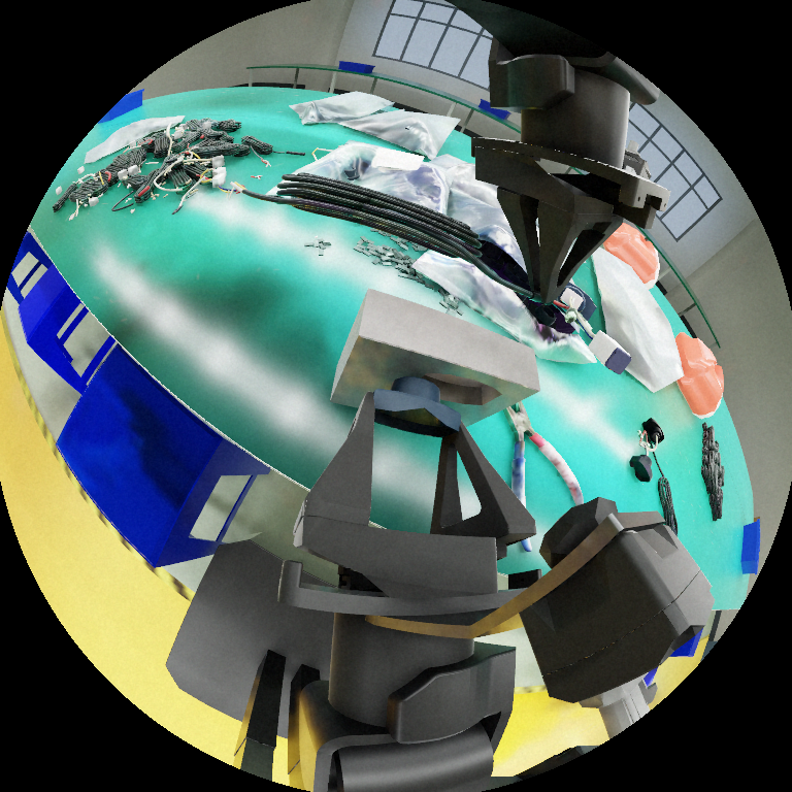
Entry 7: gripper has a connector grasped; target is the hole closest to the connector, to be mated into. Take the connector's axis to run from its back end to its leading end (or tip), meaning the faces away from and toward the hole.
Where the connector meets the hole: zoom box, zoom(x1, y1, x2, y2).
zoom(260, 210, 590, 540)
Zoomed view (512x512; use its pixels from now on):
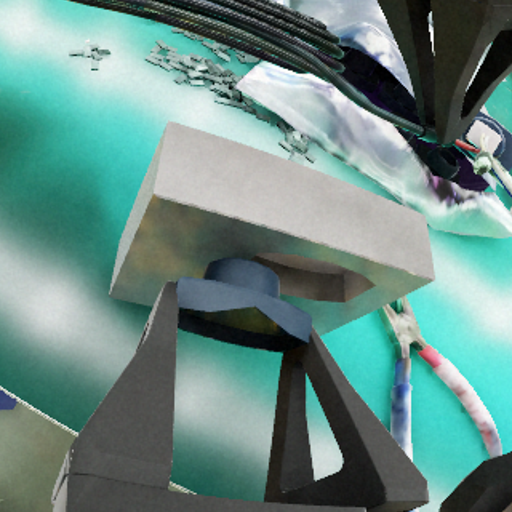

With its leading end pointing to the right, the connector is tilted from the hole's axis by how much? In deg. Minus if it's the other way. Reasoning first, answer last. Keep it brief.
Leading end at x=243, y=272
20 mm back along its center line: x=235, y=323
If it were straight, that would be at x=240, y=323
The difference has a component of 4.6 px to the left
At about 2.83 px/mm, that's 4.6 / 2.83 = 1.6 mm
Its back end leans asin(1.6 / 20) = 5° that way, so its leading end points to the right
=> 5

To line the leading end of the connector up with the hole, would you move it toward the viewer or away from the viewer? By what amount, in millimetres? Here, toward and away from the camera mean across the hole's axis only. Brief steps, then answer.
Leading end at x=243, y=272, hole at x=307, y=280
Gap along the axis ≈ 4.6 mm
Pushed straight in, it lands at x=244, y=261
Its miss has a component of 17.6 px toward the viewer
Scale that way ≈ 1.14 px/mm
Offset = 17.6 / 1.14 = 15.4 mm
=> away, 15.4 mm
